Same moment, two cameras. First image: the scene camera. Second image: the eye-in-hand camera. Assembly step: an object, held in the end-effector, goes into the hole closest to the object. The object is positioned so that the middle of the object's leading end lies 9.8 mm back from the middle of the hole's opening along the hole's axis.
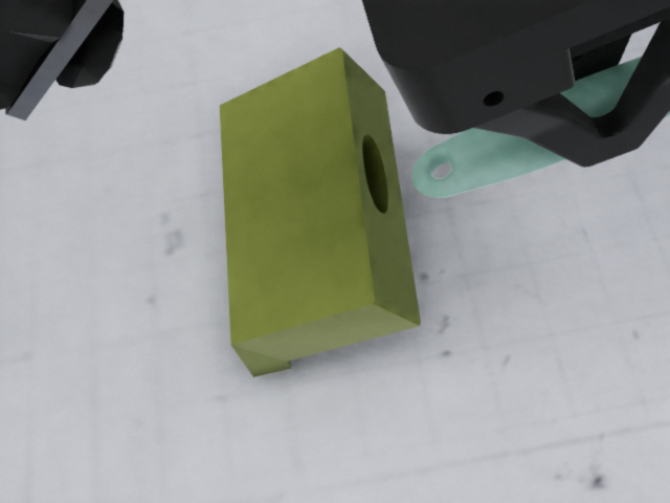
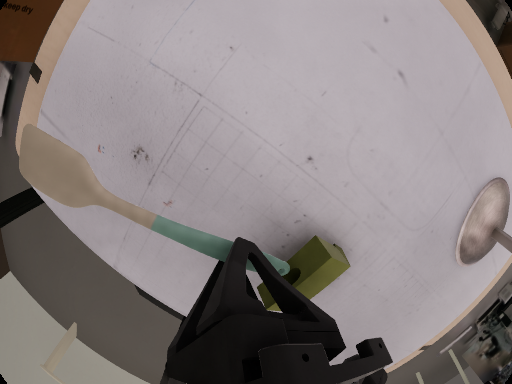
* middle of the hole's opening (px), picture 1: (375, 173)
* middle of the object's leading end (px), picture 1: (412, 182)
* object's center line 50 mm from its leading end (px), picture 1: (607, 104)
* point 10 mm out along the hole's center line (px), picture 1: (409, 160)
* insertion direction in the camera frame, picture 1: [-0.85, 0.29, 0.45]
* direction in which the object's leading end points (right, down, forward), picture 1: [-0.90, 0.35, 0.26]
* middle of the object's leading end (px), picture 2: (288, 271)
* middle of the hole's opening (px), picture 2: (289, 278)
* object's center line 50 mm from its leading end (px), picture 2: (233, 253)
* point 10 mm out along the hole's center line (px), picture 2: (282, 276)
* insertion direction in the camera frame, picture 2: [0.68, 0.43, 0.59]
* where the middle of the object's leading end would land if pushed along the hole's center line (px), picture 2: (295, 273)
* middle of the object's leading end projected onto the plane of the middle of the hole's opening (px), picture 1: (379, 195)
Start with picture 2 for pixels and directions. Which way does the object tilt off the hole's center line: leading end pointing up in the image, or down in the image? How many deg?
0°
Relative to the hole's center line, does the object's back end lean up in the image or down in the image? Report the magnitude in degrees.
0°
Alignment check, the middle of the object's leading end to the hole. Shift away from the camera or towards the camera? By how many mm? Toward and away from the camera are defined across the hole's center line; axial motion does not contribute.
away, 4 mm
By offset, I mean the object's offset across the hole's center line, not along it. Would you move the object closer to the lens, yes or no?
No
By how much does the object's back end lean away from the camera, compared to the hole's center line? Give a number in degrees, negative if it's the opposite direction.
12
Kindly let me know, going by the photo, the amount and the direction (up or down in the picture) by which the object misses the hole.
Up, 5 mm
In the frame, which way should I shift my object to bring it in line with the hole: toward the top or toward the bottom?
bottom
